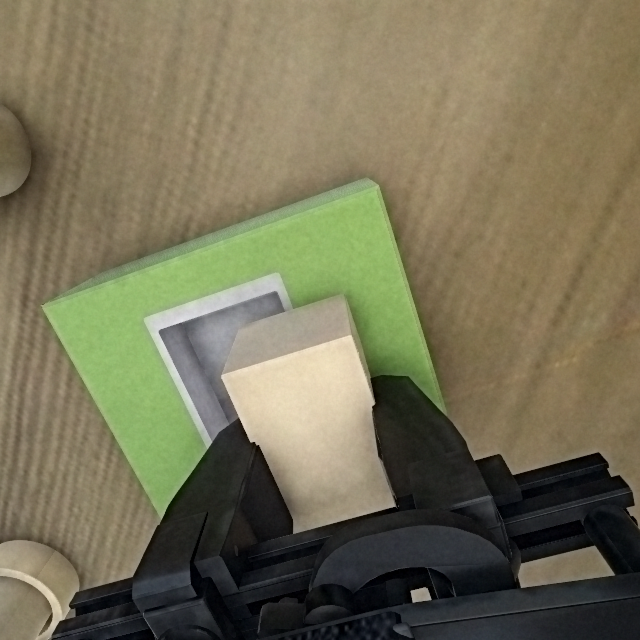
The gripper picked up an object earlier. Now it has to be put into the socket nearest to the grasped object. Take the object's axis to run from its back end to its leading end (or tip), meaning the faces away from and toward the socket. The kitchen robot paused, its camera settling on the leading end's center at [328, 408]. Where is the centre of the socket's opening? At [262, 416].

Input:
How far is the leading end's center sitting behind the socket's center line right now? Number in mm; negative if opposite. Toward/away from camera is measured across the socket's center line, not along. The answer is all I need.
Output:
-6
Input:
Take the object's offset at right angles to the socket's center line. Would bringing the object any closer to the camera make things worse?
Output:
Yes
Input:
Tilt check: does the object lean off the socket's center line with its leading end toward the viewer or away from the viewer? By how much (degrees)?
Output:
0 degrees
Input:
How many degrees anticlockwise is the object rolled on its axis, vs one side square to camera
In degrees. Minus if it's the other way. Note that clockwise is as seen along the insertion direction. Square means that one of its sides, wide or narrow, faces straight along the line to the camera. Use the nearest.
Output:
16
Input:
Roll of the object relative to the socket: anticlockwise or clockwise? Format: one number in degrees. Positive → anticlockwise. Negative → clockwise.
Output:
-1
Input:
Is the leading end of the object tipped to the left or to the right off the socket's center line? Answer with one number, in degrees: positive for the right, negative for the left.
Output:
-1
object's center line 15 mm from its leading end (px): [329, 438]
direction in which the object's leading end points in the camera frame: [0.00, -0.34, 0.94]
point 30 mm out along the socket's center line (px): [246, 483]
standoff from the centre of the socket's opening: 1 mm
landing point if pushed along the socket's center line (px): [328, 406]
